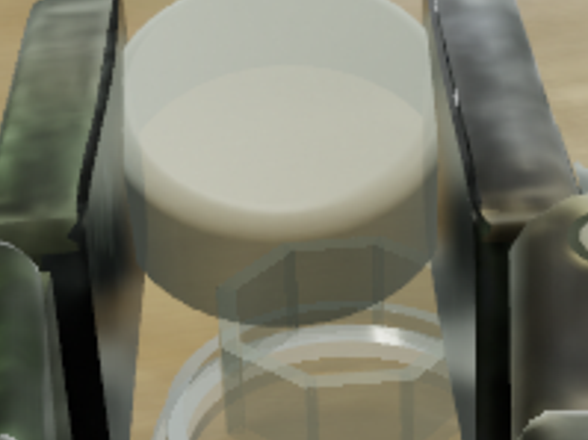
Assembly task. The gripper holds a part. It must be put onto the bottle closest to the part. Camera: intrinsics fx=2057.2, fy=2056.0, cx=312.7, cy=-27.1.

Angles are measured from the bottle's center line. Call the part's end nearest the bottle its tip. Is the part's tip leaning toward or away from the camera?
It's leaning away from the camera.
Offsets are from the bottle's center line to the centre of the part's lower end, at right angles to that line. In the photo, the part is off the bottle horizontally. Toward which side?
The left side
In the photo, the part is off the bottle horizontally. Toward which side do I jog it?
The right side
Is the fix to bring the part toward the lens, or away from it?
Toward the lens, 5.0 mm.
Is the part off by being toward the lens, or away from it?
Away from the lens, 5.0 mm.
